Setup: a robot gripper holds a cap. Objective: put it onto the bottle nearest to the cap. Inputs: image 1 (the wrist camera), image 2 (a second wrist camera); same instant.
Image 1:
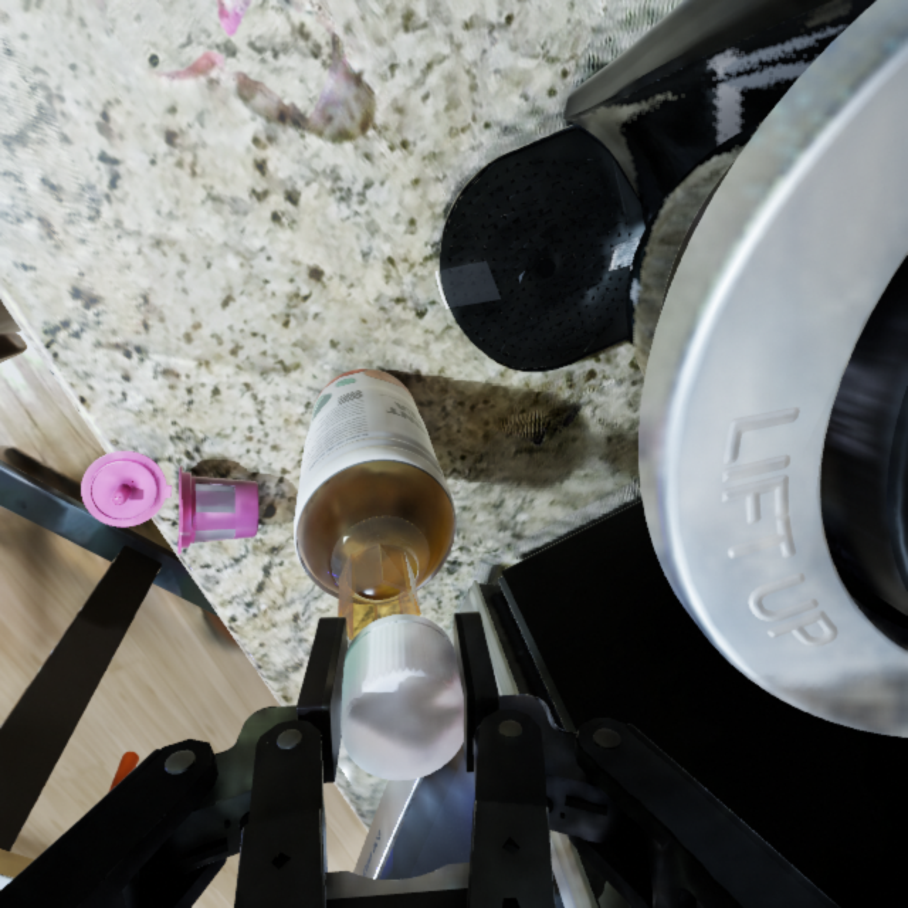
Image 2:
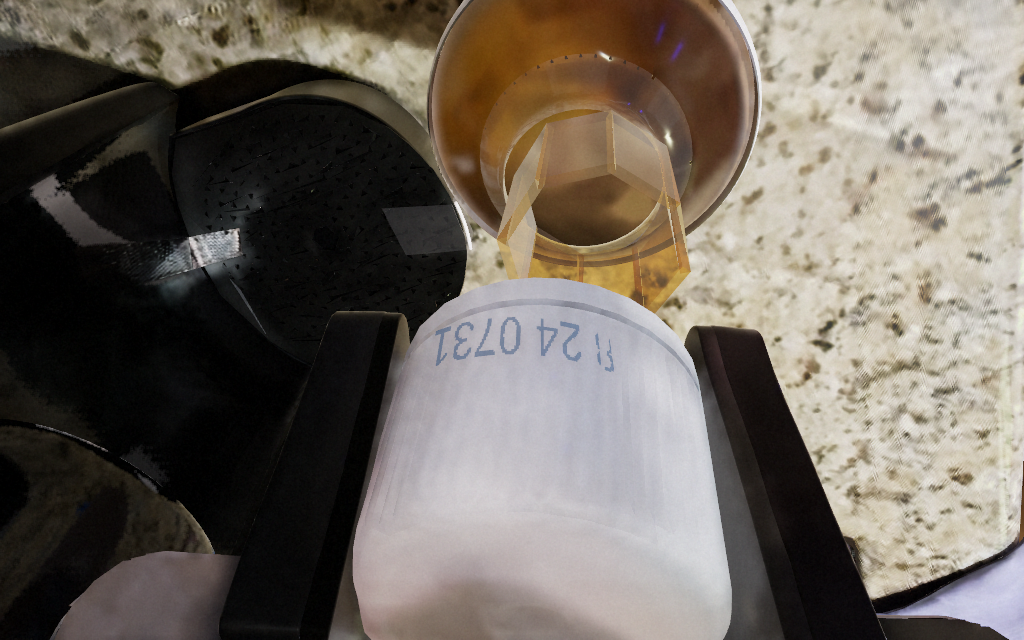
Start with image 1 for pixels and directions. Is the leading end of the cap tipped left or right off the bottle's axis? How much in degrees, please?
1° right

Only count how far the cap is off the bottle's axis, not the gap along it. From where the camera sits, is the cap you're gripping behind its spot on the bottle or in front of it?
In front

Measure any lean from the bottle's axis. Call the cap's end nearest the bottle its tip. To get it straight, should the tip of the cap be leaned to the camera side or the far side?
Lean it 7° to the camera side.

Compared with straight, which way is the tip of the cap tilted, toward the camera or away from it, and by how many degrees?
Away from the camera, 7°
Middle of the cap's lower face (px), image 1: [400, 664]
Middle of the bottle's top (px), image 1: [380, 615]
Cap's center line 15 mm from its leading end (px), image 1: [404, 701]
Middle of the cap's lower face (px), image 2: [547, 396]
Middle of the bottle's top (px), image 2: [593, 255]
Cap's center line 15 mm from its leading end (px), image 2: [537, 521]
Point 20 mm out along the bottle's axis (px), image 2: [590, 341]
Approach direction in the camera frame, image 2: [0.11, -0.54, 0.83]
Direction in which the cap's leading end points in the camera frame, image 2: [0.10, -0.63, 0.77]
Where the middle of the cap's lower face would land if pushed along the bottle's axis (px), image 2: [561, 273]
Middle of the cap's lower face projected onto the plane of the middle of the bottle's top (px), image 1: [392, 605]

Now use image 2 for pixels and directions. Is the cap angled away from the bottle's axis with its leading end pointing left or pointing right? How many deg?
1° left

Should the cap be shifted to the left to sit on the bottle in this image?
No

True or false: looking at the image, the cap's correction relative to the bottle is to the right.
True
